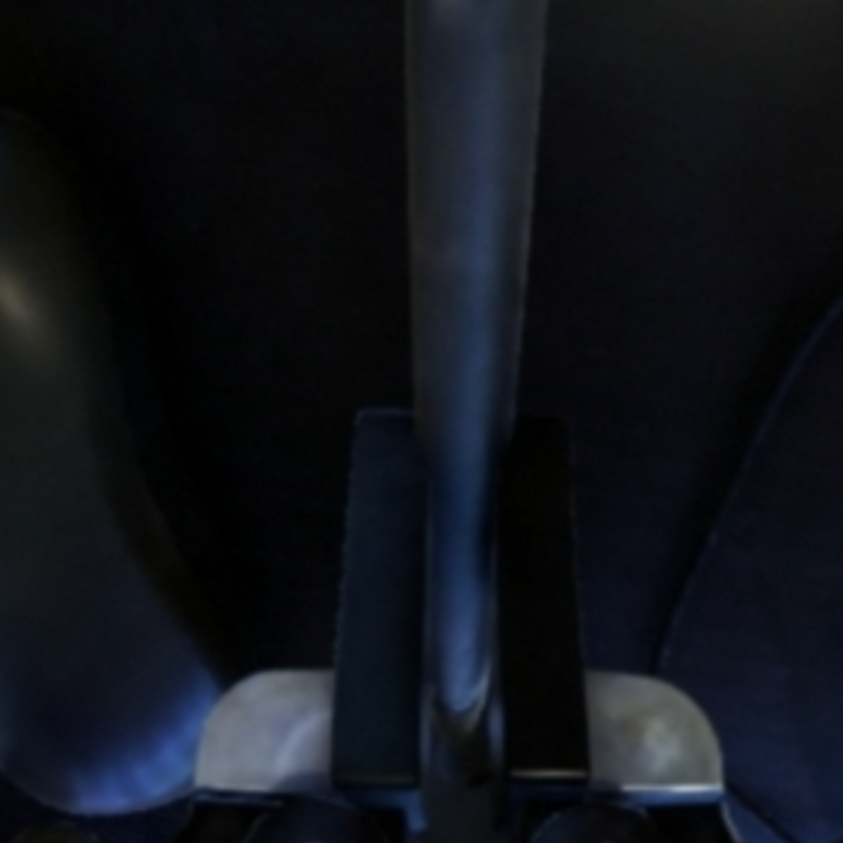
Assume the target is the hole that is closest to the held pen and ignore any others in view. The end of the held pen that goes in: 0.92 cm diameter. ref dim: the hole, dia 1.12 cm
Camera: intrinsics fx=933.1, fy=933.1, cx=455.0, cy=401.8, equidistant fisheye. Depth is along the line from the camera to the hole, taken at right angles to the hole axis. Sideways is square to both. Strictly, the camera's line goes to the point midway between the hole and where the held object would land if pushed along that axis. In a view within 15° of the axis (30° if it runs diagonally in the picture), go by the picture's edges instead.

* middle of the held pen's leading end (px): (454, 735)
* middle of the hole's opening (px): (469, 754)
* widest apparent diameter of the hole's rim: 69 px
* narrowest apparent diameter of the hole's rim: 64 px
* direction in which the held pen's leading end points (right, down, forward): [-0.01, 0.68, 0.74]
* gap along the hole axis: 3 mm
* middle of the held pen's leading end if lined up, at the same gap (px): (467, 750)
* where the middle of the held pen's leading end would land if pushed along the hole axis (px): (456, 739)

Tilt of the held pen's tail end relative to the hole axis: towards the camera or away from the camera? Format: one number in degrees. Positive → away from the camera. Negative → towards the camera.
0.7

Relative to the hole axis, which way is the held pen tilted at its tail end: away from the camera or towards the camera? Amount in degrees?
away, 0.7°

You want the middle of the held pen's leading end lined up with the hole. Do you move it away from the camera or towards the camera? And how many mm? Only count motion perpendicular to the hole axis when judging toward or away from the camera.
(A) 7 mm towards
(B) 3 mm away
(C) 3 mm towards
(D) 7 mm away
C

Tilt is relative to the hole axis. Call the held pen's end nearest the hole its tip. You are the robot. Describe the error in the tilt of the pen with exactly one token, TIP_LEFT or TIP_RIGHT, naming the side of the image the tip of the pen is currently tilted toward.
TIP_LEFT

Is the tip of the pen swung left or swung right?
It's swung left.
